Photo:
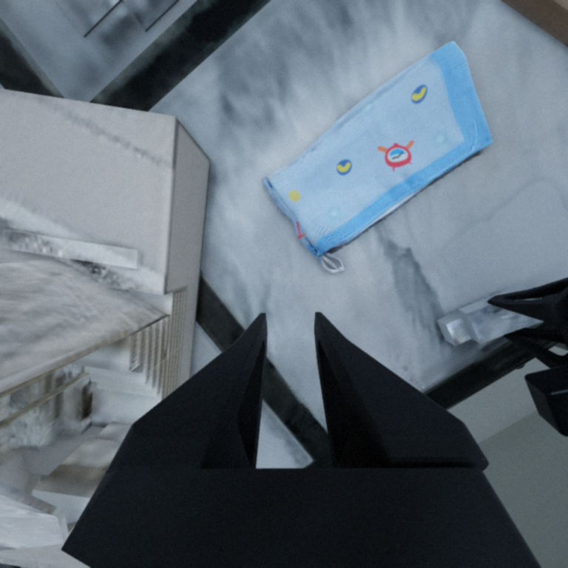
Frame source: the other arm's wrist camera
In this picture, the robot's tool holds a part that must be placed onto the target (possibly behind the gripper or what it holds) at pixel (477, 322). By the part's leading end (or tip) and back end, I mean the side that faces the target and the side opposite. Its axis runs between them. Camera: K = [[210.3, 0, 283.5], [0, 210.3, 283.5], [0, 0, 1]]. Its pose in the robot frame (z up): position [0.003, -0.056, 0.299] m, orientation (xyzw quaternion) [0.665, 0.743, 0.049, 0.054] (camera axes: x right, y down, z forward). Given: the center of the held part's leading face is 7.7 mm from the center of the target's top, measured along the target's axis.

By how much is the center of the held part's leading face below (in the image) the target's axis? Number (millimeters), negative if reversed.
-20.6
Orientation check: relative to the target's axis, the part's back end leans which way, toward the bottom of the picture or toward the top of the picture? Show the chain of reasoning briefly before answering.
Leading end at (495, 312)
10 mm back along its center line: (501, 314)
If it were straight, that would be at (502, 314)
The difference has a component of 0.7 px toward the bottom of the picture
At about 0.81 px/mm, that's 0.7 / 0.81 = 0.9 mm
Its back end leans asin(0.9 / 10) = 5° that way, so its leading end points toward the top of the picture
So: Down
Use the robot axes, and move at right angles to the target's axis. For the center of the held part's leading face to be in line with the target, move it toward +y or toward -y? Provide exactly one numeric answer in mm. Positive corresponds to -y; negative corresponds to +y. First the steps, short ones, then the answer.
Move toward the bottom of the picture ≈ 20.6 mm, along [0.98, -0.20, 0.00]
Move away from the viewer ≈ -7.3 mm, along [0.20, 0.98, 0.00]
y: 20.6 × -0.2 + -7.3 × 0.98 = -11.3 mm
So: 11.3
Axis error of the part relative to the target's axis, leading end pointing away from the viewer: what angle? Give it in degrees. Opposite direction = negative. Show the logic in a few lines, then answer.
Leading end at (495, 312)
10 mm back along its center line: (501, 314)
If it were straight, that would be at (502, 314)
The difference has a component of 0.7 px toward the viewer
At about 0.76 px/mm, that's 0.7 / 0.76 = 0.9 mm
Its back end leans asin(0.9 / 10) = 5° that way, so its leading end points away from the viewer
So: 5
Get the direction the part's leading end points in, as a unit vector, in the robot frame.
[-0.07, 0.11, -0.99]
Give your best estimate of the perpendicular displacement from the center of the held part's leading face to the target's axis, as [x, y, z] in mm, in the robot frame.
[18.7, -11.2, 0.0]
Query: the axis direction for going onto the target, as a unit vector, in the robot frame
[0.00, 0.00, -1.00]
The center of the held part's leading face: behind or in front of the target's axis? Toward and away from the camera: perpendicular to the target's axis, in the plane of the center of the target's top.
Behind
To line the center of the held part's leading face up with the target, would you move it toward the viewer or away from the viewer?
Toward
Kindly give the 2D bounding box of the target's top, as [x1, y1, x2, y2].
[445, 298, 510, 346]
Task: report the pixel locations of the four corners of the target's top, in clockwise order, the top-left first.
(445, 324), (501, 298), (510, 320), (455, 346)
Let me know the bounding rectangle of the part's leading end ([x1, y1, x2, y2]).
[458, 284, 533, 337]
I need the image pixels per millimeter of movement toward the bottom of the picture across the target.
0.7
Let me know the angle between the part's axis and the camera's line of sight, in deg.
41
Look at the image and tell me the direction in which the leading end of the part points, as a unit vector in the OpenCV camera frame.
[0.13, -0.20, 0.97]
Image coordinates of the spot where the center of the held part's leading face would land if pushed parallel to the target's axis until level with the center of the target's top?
(489, 310)
